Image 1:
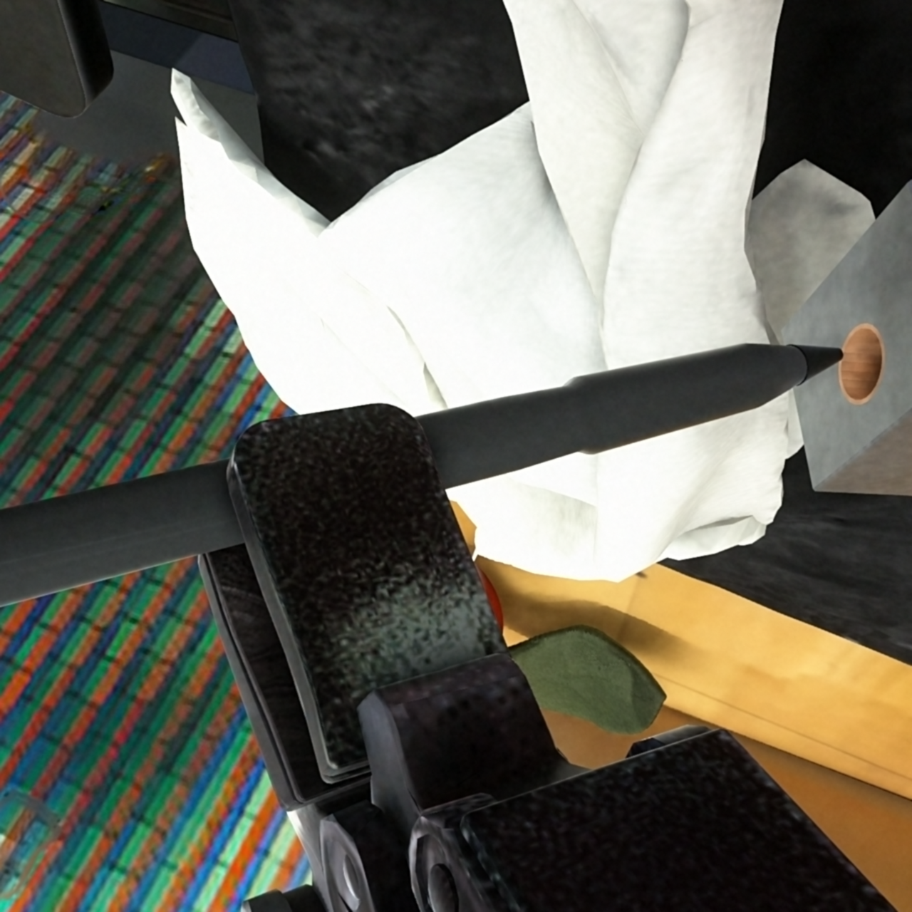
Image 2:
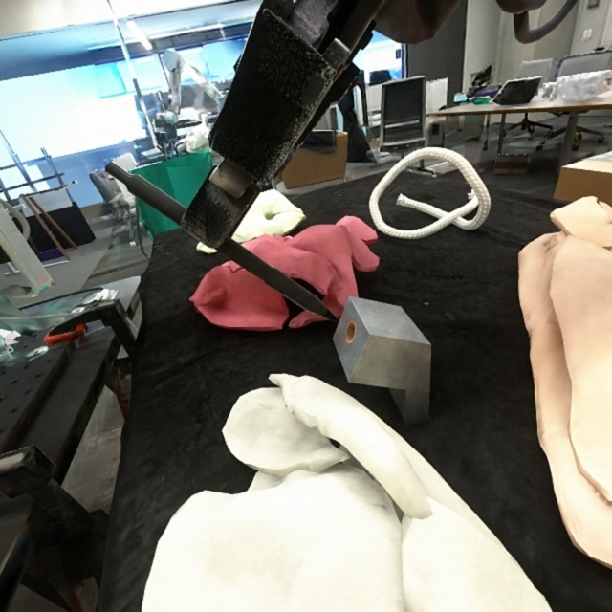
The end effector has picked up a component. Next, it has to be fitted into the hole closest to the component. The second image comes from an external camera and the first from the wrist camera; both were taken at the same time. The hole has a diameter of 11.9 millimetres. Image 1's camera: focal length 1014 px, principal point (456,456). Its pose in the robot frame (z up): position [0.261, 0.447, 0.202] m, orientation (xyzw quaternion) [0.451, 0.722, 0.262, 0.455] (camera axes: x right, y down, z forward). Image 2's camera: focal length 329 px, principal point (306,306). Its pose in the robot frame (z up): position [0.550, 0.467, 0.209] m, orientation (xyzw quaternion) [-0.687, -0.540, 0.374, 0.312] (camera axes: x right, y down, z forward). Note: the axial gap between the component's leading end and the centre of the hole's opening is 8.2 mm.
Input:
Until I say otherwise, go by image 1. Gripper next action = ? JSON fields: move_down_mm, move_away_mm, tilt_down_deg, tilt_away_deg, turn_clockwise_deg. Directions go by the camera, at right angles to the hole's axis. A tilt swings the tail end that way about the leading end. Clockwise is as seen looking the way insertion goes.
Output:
{"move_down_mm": 1.3, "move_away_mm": 6.7, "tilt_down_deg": -13, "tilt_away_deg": 18, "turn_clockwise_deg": 0}
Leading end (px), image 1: (838,354)
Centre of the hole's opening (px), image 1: (860,364)
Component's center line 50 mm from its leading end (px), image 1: (577,417)
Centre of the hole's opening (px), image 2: (350,332)
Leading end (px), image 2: (336,320)
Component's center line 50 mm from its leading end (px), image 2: (269,274)
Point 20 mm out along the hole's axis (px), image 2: (319,326)
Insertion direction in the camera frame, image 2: [0.95, 0.18, 0.26]
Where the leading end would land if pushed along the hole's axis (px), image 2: (349,322)
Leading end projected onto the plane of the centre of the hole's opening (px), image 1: (885,357)
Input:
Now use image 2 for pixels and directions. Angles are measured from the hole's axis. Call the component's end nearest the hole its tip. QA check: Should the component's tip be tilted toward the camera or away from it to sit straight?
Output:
The tip should be tilted 4° toward the camera.
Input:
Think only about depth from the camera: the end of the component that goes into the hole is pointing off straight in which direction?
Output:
Away from the camera
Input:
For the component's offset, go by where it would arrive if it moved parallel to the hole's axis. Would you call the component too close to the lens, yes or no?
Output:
No
